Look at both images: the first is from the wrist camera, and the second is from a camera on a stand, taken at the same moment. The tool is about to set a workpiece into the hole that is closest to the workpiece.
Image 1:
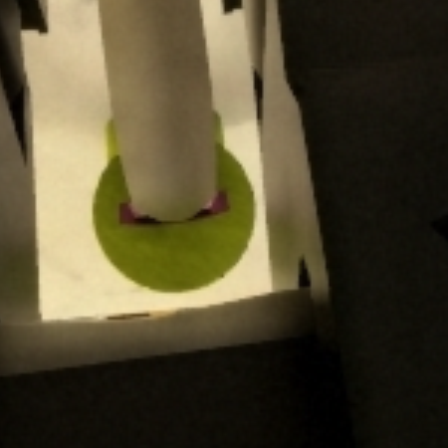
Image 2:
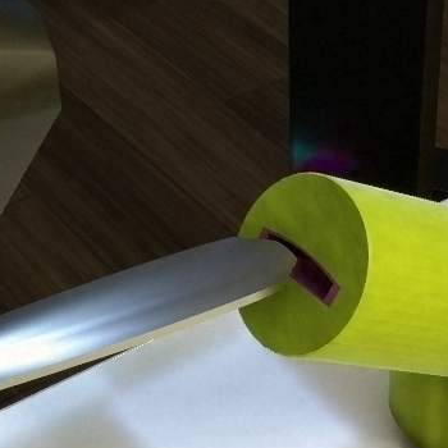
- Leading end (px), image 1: (176, 216)
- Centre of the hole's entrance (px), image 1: (174, 210)
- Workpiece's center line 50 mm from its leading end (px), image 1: (155, 54)
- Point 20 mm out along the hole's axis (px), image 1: (174, 200)
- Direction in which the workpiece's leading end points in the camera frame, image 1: [0.04, 0.60, 0.80]
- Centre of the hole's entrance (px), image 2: (297, 263)
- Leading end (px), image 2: (285, 252)
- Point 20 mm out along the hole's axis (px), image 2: (221, 249)
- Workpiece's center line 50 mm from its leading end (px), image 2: (47, 335)
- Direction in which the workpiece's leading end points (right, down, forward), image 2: [0.82, -0.21, 0.53]
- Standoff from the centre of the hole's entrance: 4.3 mm
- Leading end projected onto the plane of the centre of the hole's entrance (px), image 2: (300, 255)
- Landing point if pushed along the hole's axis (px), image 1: (175, 218)
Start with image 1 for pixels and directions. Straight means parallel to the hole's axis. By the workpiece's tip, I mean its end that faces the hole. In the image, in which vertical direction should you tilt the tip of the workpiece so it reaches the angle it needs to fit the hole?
Up
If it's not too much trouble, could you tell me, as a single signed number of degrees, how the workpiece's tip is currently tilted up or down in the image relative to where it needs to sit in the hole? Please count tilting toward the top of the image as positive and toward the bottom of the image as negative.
-25.5°
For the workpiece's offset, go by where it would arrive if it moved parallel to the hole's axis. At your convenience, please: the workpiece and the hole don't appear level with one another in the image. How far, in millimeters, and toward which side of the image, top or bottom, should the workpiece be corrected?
Toward the top, 1.6 mm
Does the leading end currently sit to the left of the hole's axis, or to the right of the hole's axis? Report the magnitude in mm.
Right, 0.4 mm
